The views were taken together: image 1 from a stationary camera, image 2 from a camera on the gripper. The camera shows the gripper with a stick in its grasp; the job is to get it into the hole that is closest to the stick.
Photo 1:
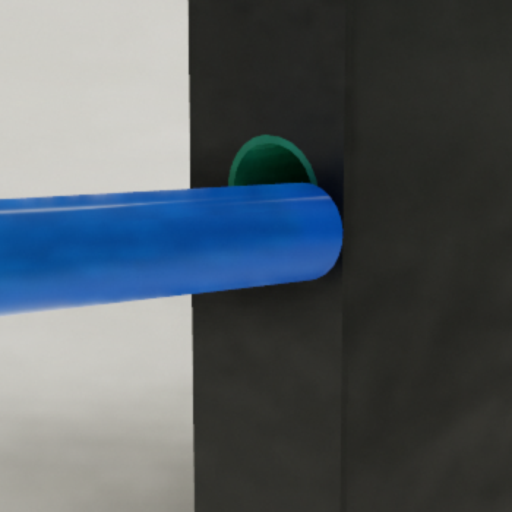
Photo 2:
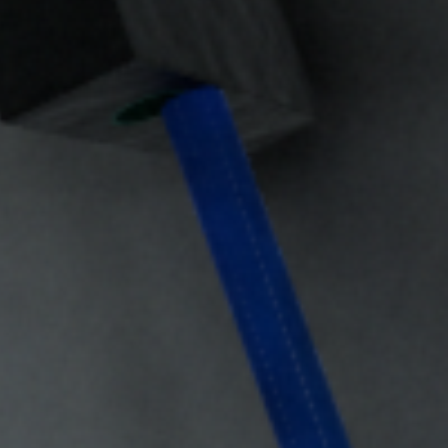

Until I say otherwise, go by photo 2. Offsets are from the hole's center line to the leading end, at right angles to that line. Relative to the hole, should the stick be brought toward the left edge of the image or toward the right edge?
It should be brought toward the left edge.
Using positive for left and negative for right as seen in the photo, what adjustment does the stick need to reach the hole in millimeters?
+5 mm
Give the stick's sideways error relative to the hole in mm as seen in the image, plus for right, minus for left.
+5 mm
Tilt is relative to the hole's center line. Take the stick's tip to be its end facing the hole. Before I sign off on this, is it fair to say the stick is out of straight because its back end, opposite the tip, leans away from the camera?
No
